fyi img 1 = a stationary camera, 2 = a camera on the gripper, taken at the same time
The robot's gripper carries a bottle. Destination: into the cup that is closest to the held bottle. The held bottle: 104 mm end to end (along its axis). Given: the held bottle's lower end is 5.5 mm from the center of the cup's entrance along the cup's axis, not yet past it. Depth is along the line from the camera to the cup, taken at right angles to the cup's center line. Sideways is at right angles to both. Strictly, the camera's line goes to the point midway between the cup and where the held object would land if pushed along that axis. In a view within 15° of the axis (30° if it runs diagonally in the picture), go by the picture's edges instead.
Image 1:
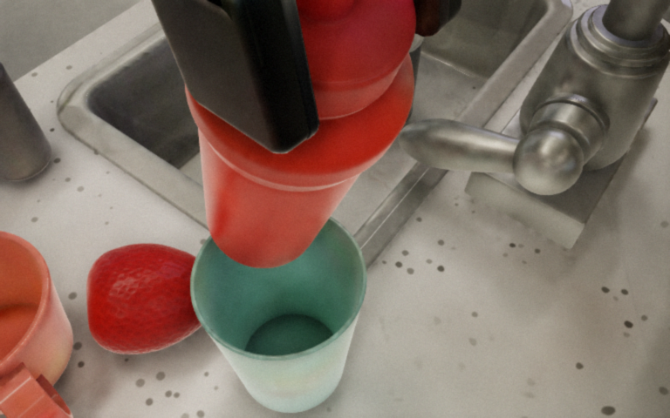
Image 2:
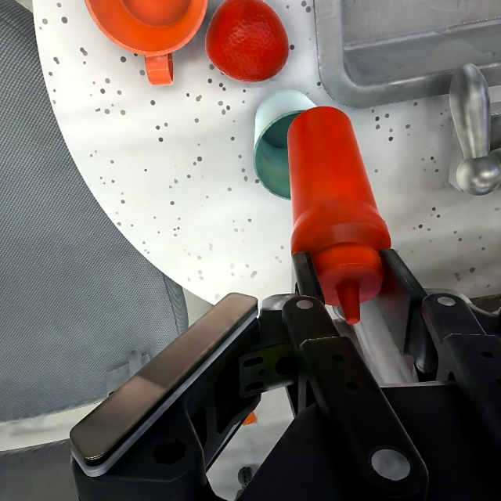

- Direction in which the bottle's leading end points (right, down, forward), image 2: [-0.01, -0.77, 0.63]
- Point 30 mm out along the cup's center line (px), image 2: (310, 182)
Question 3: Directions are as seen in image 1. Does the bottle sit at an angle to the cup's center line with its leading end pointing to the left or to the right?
Left
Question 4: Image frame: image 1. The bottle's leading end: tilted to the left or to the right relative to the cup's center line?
Left
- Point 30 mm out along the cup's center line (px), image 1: (269, 212)
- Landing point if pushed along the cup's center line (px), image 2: (317, 129)
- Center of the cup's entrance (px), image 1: (279, 274)
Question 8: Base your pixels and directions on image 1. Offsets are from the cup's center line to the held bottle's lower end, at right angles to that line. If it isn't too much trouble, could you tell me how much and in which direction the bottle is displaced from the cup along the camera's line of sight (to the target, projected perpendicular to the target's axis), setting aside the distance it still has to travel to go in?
16.4 mm away from the camera
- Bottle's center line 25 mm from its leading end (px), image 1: (272, 182)
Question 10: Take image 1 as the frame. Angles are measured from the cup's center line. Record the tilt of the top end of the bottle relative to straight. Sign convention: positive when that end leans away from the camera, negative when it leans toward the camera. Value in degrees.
-17°
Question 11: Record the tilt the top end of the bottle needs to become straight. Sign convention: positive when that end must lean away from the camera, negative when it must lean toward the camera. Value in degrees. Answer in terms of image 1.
17°
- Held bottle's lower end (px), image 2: (319, 132)
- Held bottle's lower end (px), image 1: (262, 215)
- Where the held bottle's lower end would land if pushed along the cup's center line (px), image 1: (264, 226)
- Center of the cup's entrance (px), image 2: (300, 158)
